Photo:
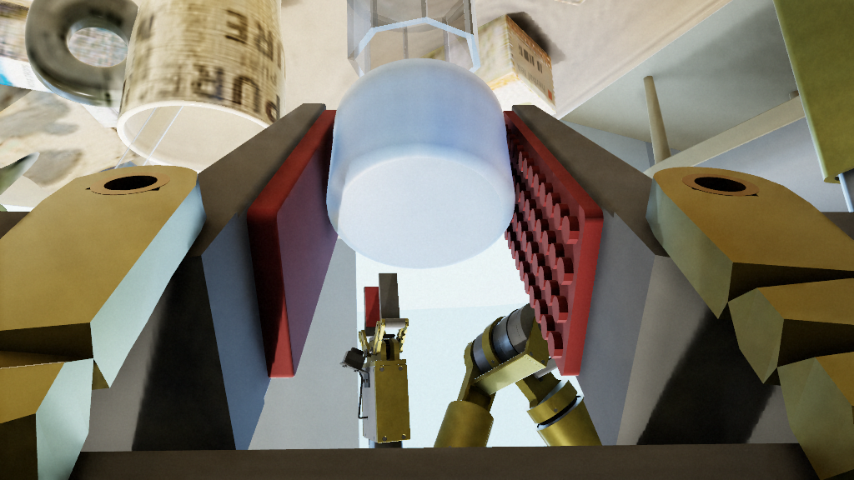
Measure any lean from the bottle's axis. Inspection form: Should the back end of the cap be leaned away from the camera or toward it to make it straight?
The back end should be leaned 23° away from the camera.
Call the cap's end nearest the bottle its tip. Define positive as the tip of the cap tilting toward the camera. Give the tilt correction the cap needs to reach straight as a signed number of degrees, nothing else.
23
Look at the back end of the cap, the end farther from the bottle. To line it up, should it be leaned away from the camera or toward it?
Away
